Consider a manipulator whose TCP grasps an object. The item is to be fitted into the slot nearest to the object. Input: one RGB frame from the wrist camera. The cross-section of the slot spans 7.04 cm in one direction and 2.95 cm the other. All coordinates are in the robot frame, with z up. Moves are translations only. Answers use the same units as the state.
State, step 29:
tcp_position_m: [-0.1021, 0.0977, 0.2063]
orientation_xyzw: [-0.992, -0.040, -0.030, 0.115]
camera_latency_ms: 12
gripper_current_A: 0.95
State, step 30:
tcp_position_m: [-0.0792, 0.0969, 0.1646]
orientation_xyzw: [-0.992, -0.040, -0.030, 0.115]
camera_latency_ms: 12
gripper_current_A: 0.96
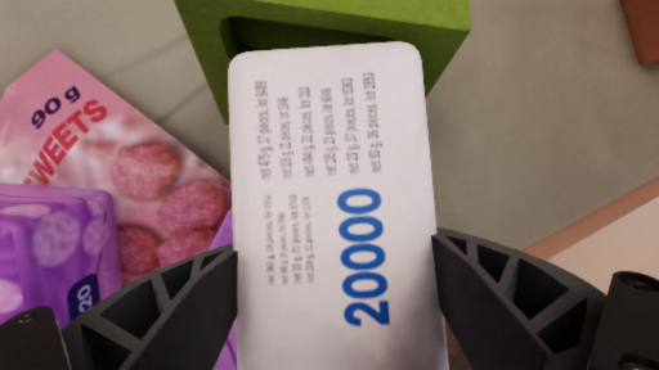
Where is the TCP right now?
[-0.0792, 0.0969, 0.1646]
